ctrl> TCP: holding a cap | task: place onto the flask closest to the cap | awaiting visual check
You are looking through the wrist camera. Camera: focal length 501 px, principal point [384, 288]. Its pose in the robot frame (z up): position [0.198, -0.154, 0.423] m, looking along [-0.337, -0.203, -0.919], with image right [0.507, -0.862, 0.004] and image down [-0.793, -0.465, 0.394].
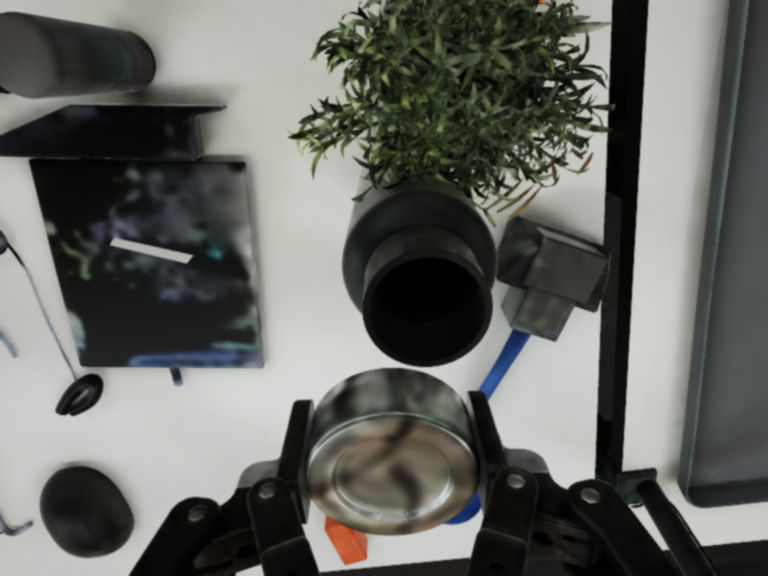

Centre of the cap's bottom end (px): [391, 429]
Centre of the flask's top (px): [427, 311]
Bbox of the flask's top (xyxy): [362, 249, 493, 367]
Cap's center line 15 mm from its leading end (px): [392, 462]
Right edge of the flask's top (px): [493, 305]
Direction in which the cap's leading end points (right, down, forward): [-0.01, -0.48, 0.88]
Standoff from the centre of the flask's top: 23.8 mm
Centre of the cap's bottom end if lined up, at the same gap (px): [433, 342]
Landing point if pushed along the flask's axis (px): [390, 391]
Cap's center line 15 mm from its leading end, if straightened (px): [392, 459]
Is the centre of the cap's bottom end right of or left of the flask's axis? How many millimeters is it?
17.5 mm left
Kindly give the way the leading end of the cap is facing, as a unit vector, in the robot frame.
[0.08, 0.05, -1.00]
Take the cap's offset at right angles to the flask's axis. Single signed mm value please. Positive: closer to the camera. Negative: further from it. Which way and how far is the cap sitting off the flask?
-34.2
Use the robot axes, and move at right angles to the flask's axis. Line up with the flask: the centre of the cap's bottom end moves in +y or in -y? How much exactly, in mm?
6.2 mm +y
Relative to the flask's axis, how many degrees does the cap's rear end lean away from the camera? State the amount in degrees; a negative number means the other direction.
6
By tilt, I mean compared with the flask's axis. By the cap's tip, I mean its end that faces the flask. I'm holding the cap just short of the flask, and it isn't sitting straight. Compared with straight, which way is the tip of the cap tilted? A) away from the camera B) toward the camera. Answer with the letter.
B
